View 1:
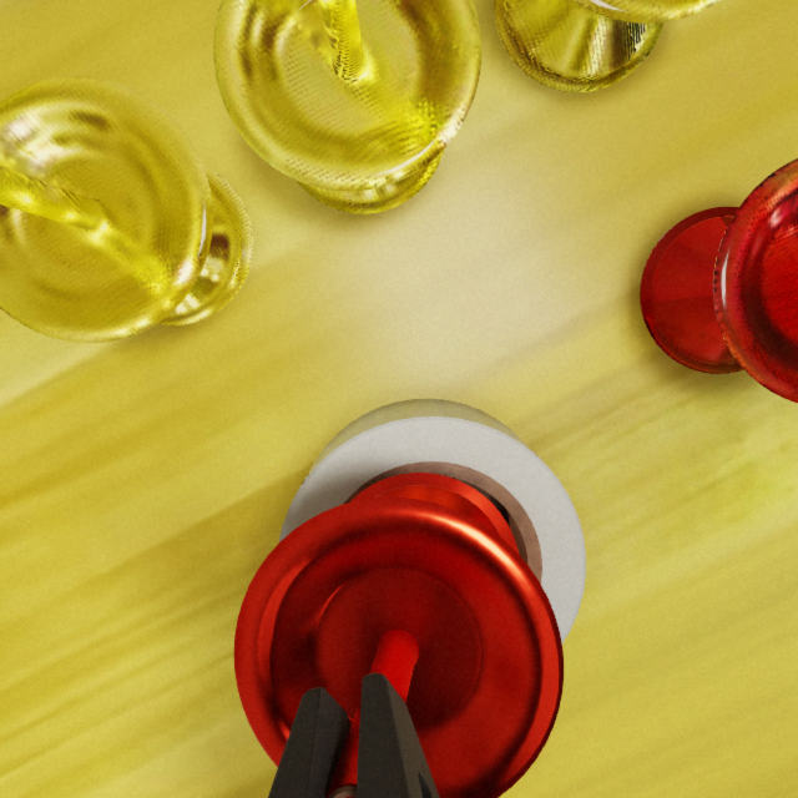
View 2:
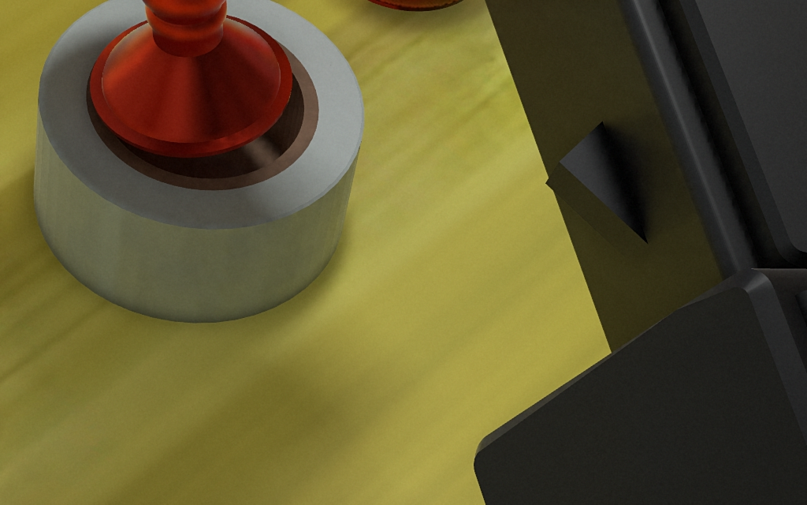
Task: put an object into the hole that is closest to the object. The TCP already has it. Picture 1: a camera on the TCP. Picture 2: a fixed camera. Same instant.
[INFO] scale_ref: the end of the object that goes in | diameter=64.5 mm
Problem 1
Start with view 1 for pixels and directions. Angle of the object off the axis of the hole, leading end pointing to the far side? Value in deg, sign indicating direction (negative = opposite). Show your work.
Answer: If it were straight, the object would be seen about 21° from end-on
It's seen about 16° from end-on
Its back end leans 21 - 16 = 5° to the near side, so its leading end points to the far side
Final answer: 5
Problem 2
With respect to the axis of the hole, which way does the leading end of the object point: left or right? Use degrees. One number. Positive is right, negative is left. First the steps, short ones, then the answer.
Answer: Leading end at [421, 569]
50 mm back along its center line: [405, 622]
If it were straight, that would be at [427, 641]
The difference has a component of 19.6 px left
At about 3.89 px/mm, that's 19.6 / 3.89 = 5.0 mm
Its back end leans asin(5.0 / 50) = 6° that way, so its leading end points right
Final answer: 6
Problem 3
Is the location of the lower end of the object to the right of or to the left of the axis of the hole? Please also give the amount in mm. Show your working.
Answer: Leading end at [421, 569], hole at [431, 570]
Gap along the axis ≈ 5.6 mm
Pushed straight in, it lands at [420, 563]
Its miss has a component of 9.9 px left
Scale that way ≈ 2.95 px/mm
Offset = 9.9 / 2.95 = 3.4 mm
Final answer: Left, 3.4 mm
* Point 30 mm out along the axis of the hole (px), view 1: [436, 607]
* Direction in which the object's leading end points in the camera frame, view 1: [0.11, -0.03, 0.99]
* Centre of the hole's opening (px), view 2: [203, 100]
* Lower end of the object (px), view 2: [191, 85]
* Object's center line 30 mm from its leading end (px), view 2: [186, 16]
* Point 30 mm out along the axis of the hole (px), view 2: [211, 36]
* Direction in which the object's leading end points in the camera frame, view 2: [-0.02, 0.66, 0.75]
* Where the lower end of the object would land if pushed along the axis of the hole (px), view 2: [190, 96]
